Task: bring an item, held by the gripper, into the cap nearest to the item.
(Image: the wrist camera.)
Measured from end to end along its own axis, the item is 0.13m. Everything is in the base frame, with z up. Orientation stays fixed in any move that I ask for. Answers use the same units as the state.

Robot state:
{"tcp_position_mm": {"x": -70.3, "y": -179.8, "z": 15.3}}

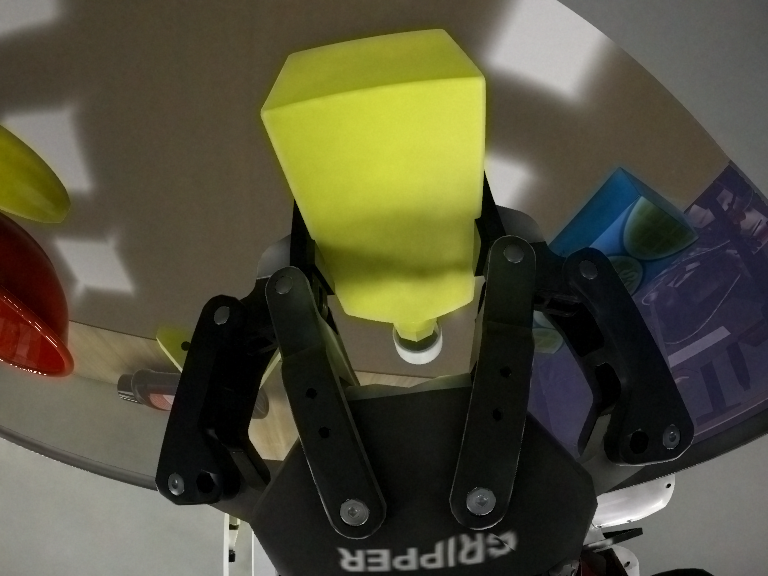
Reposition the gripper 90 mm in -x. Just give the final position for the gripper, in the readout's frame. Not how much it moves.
{"x": -160.3, "y": -179.8, "z": 15.3}
